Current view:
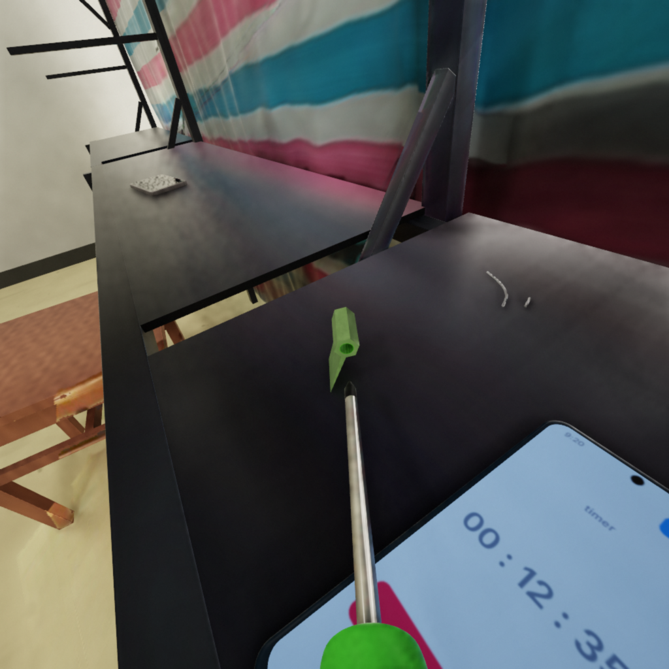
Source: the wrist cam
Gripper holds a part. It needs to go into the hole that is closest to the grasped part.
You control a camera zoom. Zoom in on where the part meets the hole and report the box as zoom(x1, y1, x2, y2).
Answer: zoom(290, 320, 400, 430)
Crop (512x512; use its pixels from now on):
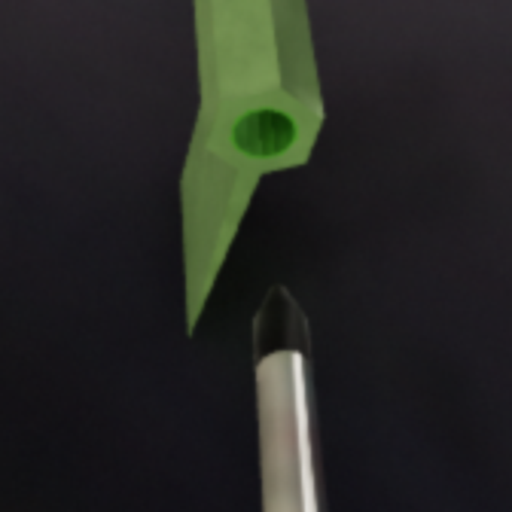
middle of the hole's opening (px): (264, 133)
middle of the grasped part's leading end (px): (277, 289)
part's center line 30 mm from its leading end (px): (290, 462)
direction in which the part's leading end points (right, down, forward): [0.00, -0.41, 0.91]
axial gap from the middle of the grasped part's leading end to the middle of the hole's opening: 20 mm
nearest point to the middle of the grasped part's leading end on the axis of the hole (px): (278, 254)
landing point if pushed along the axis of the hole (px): (263, 168)
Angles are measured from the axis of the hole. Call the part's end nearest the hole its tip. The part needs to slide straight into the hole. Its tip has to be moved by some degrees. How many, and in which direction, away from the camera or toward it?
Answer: 15 degrees, toward the camera.
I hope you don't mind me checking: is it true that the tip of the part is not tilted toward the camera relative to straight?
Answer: Yes
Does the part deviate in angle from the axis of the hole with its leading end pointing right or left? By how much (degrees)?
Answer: right, 1°
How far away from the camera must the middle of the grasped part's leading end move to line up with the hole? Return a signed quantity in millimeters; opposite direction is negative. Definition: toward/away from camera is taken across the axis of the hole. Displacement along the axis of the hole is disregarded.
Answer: -6
